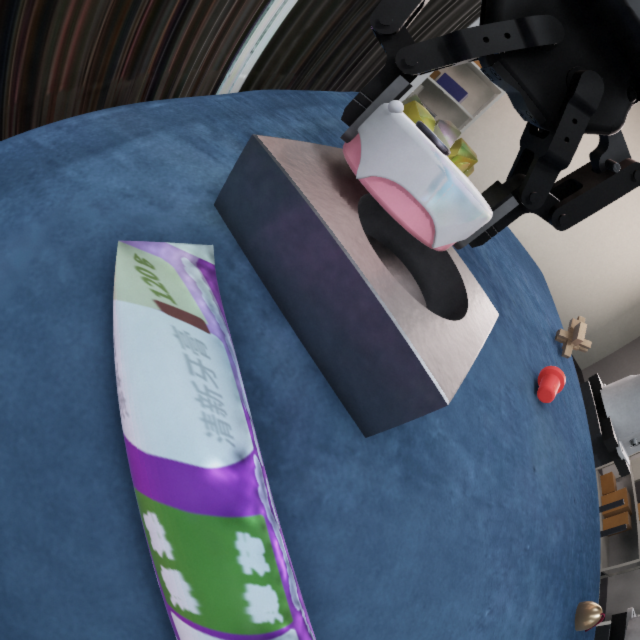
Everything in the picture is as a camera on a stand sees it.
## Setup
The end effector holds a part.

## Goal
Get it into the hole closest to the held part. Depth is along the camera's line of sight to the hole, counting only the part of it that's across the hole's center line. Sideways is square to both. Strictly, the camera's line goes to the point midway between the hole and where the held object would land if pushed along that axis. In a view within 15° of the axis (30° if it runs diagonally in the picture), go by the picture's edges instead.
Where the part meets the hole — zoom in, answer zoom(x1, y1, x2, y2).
zoom(200, 40, 570, 410)
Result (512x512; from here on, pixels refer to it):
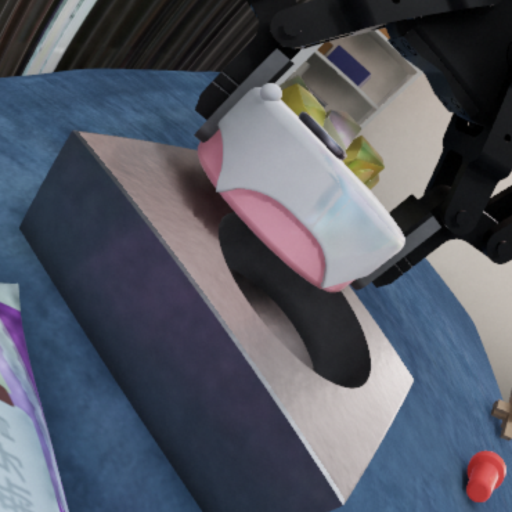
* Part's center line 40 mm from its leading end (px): [358, 136]
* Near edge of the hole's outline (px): [273, 334]
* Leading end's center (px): [271, 215]
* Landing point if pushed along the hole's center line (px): [256, 230]
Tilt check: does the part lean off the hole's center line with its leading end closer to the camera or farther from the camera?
Closer
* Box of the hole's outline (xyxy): [218, 212, 370, 388]
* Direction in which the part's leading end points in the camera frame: [-0.62, 0.51, 0.60]
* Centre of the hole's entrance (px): [303, 293]
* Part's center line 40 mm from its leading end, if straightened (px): [355, 133]
